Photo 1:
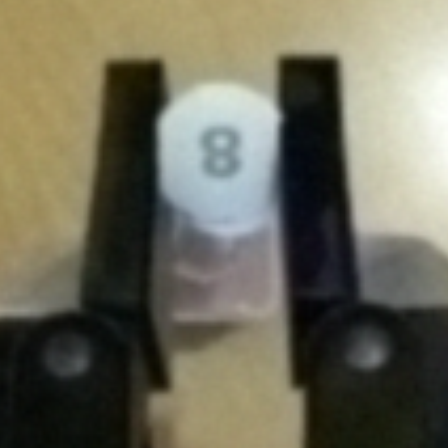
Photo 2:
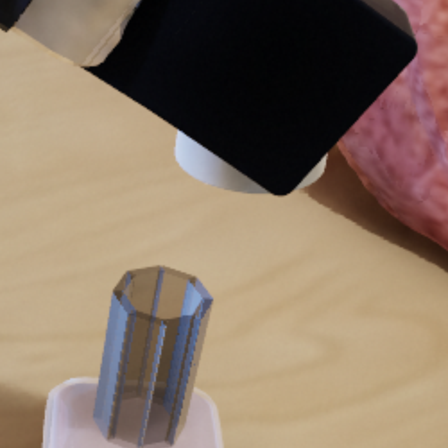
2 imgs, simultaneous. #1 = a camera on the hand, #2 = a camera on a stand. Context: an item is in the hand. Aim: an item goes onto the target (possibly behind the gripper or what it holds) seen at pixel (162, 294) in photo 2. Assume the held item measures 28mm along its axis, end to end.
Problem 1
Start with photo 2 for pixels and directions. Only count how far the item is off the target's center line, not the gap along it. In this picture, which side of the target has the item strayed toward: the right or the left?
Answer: It has strayed toward the right.

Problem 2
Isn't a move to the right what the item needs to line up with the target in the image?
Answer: No

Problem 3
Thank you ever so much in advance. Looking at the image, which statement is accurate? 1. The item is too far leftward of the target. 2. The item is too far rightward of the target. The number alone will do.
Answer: 2

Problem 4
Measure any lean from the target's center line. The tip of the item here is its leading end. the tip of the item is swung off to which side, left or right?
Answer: right

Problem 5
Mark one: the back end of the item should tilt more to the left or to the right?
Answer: right

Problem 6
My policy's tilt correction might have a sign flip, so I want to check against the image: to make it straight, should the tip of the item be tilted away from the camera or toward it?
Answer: The tip should be tilted away from the camera.

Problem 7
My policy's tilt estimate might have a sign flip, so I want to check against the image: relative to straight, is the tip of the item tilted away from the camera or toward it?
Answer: The tip is tilted toward the camera.

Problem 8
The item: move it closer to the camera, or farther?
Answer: Farther

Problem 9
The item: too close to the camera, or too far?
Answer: Too close
